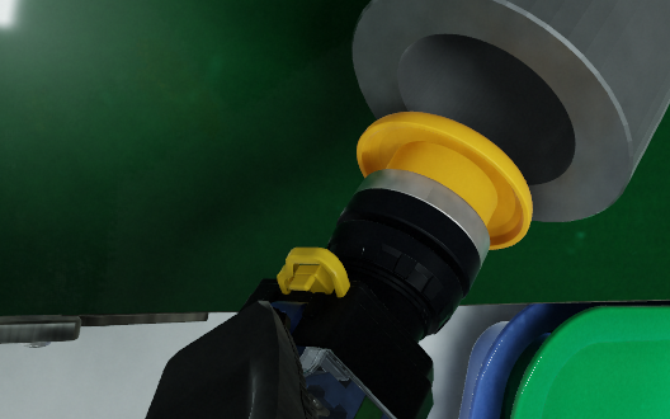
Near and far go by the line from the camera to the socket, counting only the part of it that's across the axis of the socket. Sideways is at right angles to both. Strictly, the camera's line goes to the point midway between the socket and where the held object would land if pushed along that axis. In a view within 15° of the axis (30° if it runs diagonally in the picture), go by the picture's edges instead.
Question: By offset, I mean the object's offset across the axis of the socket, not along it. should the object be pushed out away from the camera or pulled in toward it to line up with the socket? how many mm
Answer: pulled in toward the camera, 15.3 mm
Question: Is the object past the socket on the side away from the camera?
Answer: Yes
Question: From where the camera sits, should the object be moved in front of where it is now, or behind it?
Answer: in front
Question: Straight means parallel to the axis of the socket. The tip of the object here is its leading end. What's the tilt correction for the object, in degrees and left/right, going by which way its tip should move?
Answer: 5° right
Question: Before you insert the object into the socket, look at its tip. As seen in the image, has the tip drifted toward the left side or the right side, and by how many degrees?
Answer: The left side, 5 degrees
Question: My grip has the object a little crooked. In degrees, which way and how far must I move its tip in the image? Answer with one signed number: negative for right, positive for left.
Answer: -5°
